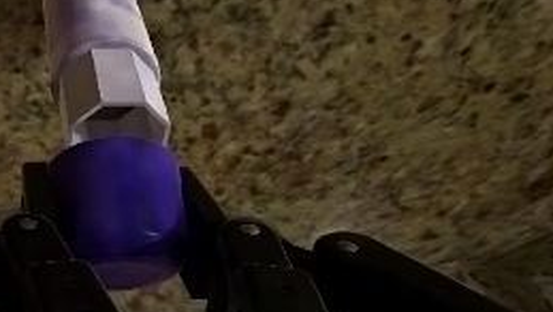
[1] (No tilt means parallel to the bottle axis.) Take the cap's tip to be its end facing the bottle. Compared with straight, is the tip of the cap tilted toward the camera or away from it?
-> The tip is tilted 18° toward the camera.
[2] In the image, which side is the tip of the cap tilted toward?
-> Right
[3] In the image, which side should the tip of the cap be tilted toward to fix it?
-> Left
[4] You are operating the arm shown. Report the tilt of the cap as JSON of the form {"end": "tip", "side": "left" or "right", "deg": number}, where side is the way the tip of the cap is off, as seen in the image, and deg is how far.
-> {"end": "tip", "side": "right", "deg": 5}
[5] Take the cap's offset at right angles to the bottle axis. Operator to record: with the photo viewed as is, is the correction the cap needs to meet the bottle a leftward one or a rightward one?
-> Rightward
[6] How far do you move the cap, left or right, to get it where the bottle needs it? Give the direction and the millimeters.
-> 3 mm right
